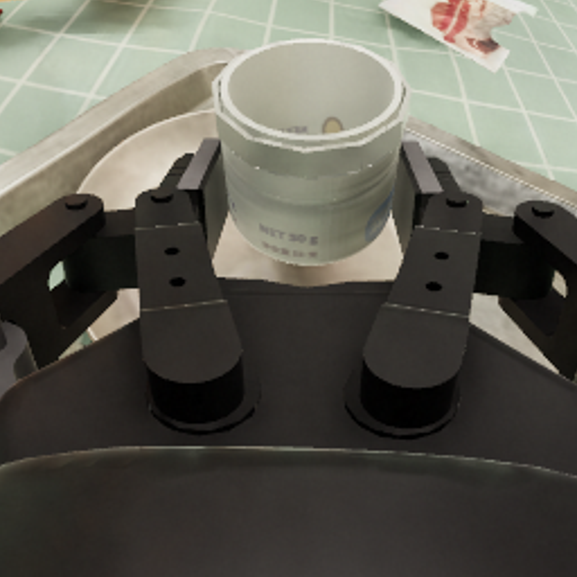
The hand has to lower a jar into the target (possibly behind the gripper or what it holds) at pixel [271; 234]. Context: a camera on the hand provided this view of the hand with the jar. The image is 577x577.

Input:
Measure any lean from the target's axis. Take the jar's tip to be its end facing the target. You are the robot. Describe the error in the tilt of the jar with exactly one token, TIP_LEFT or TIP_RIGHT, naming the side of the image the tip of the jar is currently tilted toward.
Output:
TIP_RIGHT
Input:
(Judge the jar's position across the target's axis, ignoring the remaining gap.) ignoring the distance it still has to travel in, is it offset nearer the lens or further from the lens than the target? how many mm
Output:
nearer the lens, 5.5 mm
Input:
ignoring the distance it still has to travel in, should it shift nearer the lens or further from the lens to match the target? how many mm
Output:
further from the lens, 5.5 mm
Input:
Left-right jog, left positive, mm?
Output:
10.2 mm
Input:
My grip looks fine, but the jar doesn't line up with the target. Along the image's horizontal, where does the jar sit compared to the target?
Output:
To the right of it.
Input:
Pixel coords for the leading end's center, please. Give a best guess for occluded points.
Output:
[310, 209]
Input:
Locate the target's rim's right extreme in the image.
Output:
[461, 273]
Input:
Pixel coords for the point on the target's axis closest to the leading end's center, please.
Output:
[280, 189]
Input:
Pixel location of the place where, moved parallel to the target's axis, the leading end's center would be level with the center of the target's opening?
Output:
[298, 253]
